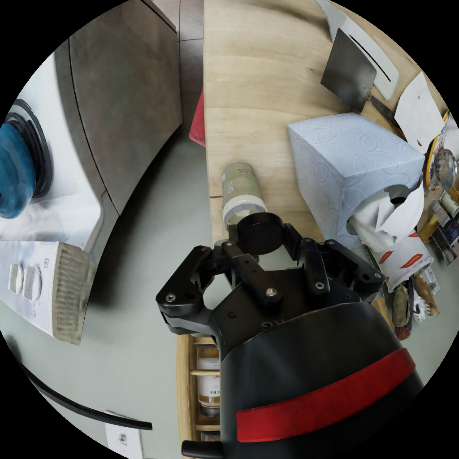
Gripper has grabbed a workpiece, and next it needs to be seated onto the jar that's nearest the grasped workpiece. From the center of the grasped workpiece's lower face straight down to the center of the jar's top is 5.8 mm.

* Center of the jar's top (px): (246, 225)
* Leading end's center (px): (259, 230)
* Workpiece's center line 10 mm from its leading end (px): (261, 238)
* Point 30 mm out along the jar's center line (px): (250, 249)
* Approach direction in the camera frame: [-0.05, -0.75, 0.66]
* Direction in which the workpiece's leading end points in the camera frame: [-0.06, -0.73, 0.68]
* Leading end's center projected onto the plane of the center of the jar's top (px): (258, 226)

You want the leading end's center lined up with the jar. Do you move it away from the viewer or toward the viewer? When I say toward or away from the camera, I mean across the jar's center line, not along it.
Toward

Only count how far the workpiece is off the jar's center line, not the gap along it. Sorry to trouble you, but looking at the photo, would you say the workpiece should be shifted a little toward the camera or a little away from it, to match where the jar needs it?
toward

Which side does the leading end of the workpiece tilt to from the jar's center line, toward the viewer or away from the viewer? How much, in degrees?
1 deg away

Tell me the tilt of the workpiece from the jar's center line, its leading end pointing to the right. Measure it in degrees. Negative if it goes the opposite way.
-1
